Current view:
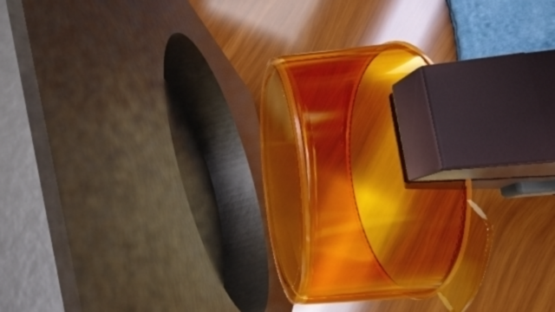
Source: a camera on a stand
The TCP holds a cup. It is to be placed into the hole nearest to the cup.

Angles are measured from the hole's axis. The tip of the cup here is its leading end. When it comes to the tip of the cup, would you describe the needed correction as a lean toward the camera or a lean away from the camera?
Away

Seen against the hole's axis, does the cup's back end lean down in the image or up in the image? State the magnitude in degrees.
Down, 11°

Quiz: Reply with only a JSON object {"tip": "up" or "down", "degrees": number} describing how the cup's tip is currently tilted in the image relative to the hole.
{"tip": "up", "degrees": 11}

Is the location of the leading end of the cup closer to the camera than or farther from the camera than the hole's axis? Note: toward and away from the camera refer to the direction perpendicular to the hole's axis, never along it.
Farther

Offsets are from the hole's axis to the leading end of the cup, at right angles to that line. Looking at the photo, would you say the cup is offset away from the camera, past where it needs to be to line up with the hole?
Yes

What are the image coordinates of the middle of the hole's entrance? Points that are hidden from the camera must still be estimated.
[227, 172]

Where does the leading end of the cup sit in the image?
[276, 179]

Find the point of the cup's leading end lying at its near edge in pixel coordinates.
[301, 184]

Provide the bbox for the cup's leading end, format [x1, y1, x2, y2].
[259, 57, 304, 304]

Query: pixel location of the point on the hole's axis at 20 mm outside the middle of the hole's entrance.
[289, 154]

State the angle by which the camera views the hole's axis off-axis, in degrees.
78°

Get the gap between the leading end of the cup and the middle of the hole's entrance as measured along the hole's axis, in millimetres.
13 mm

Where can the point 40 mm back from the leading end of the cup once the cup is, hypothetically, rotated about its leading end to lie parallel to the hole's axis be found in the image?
[396, 145]

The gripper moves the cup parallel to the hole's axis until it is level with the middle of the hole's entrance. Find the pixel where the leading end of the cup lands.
[238, 190]

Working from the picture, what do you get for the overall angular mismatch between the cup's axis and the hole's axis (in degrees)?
18°
